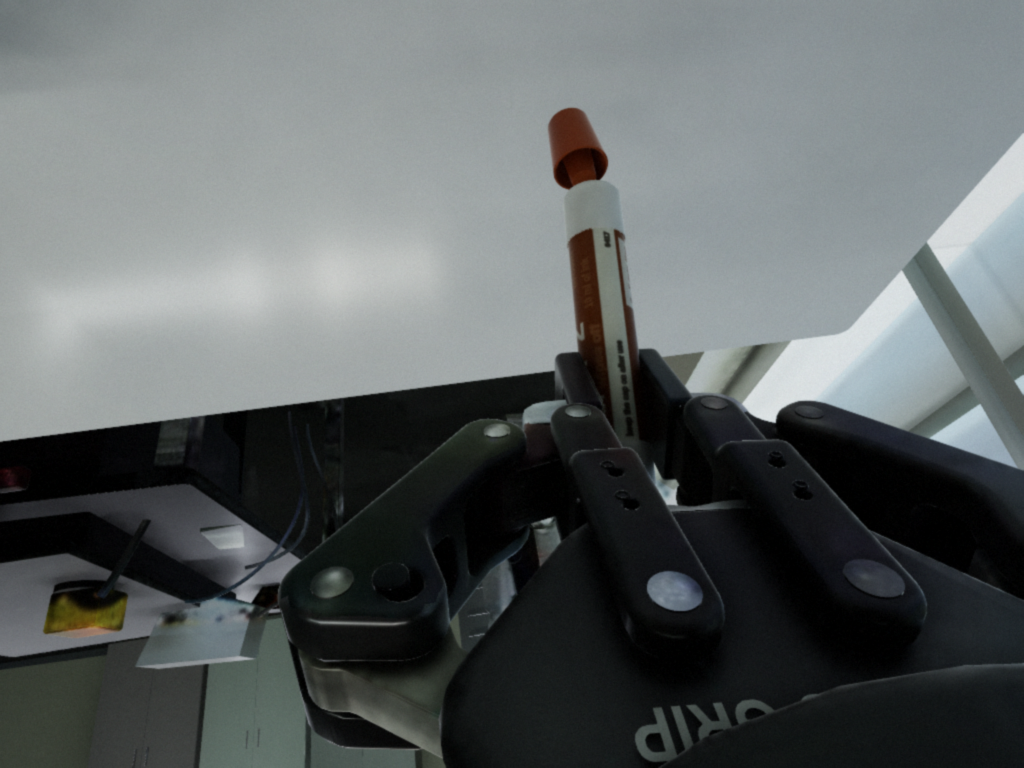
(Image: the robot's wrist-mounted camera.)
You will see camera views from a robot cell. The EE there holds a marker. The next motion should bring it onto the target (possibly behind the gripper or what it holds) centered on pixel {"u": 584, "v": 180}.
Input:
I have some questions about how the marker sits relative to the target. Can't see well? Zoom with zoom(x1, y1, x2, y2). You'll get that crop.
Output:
zoom(490, 100, 690, 300)
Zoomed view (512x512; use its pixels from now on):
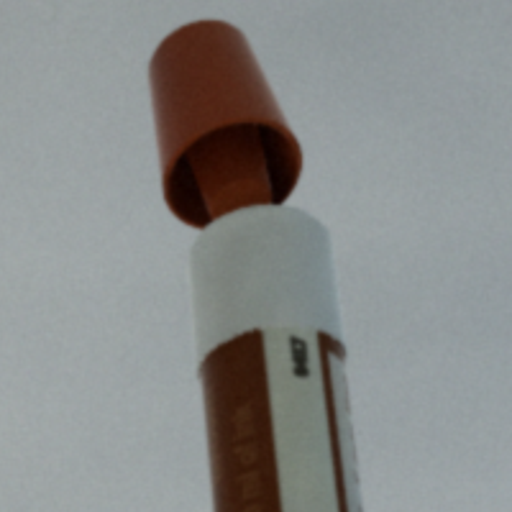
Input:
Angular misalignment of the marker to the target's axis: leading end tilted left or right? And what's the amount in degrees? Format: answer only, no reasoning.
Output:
8° right
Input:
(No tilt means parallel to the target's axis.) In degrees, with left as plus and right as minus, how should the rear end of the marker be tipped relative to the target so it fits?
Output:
-8°
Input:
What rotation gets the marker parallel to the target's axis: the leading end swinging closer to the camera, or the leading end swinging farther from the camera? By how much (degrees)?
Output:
8° farther
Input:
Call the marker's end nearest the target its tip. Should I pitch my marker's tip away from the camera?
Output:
Yes.
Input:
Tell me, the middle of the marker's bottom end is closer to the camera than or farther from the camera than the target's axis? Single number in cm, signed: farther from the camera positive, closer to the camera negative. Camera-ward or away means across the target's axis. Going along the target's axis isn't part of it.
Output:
-0.8
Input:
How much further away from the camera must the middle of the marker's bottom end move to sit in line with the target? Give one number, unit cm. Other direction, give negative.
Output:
+0.8
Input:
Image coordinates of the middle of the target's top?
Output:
(241, 206)
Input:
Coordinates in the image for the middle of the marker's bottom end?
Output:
(258, 248)
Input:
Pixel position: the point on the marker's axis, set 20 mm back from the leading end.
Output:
(274, 390)
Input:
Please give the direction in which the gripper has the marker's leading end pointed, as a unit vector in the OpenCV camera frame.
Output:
[-0.05, -0.94, 0.33]
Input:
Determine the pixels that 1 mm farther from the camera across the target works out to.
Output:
5.6
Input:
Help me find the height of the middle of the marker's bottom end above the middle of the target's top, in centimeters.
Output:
1.6
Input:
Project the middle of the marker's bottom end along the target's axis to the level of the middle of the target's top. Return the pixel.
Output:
(232, 160)
